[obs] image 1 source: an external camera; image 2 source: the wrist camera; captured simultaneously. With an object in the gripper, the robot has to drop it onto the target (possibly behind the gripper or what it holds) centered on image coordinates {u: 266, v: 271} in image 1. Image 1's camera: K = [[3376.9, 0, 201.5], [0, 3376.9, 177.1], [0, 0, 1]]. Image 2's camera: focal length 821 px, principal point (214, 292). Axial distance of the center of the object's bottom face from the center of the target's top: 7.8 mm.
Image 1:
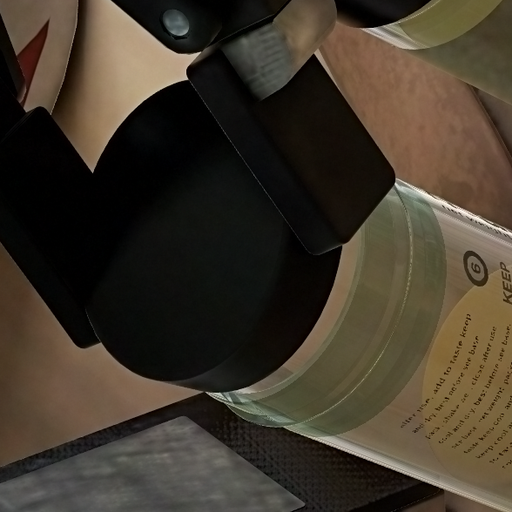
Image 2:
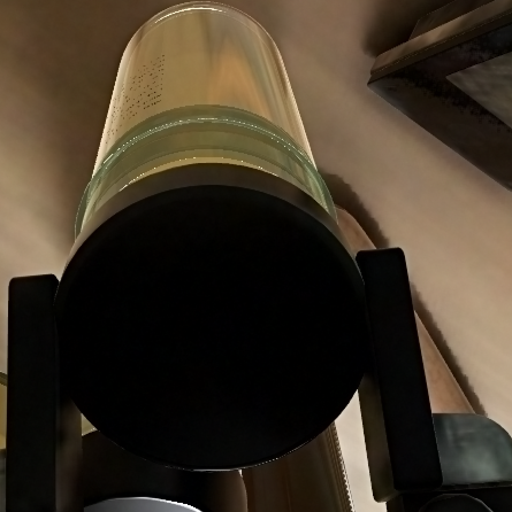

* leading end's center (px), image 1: (232, 240)
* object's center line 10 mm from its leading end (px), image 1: (189, 230)
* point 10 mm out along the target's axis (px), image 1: (223, 254)
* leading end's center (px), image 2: (211, 308)
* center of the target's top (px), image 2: (207, 268)
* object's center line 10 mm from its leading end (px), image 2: (212, 335)
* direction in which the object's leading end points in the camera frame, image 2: [-0.01, -0.40, 0.92]
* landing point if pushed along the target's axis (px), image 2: (210, 284)
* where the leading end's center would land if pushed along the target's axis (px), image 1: (265, 254)

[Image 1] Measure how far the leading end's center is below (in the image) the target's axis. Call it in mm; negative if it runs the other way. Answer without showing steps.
-2.7

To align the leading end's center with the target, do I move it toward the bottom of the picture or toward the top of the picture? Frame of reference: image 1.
down

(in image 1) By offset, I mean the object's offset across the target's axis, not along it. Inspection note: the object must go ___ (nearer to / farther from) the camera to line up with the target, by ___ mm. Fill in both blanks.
Nearer to, 2.0 mm

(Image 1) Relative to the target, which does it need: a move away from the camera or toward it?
toward

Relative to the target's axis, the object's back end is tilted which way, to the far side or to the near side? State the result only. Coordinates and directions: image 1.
near side

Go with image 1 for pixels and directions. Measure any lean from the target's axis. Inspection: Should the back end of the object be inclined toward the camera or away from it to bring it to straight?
The back end should be inclined 5.0° away from the camera.
